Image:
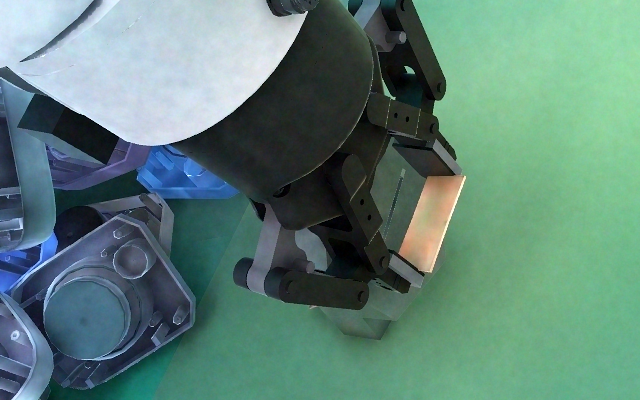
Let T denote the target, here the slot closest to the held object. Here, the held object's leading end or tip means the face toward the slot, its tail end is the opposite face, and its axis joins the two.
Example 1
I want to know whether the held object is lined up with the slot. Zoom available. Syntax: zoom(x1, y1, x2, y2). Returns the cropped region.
zoom(340, 140, 510, 310)
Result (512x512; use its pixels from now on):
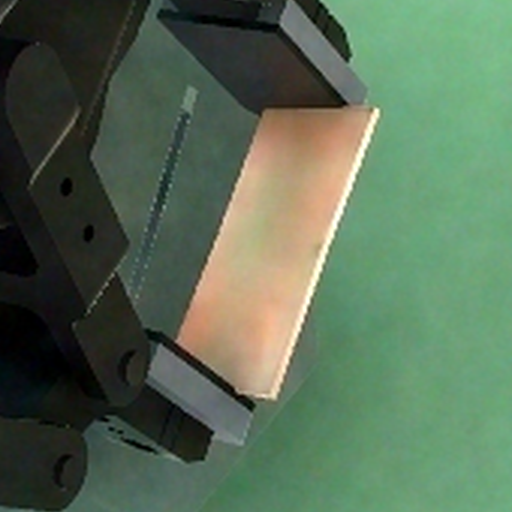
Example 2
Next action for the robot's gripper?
Tilt the held object's tail end 3.0 degrees toward the top of the picture and 7.0 degrees to the far side, pivoting on its leading end. Move the held object 4.2 mm to the far side. Then slide it straight in.
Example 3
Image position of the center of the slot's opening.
(148, 241)
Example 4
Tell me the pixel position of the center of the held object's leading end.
(215, 241)
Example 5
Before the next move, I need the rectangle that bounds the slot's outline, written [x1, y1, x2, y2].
[103, 107, 190, 382]
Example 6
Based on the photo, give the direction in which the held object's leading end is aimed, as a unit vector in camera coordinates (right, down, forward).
[-0.58, 0.00, 0.82]
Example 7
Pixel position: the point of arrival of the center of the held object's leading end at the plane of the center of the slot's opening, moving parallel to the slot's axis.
(132, 245)
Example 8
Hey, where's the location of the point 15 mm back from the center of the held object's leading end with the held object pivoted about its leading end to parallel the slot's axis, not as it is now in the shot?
(286, 238)
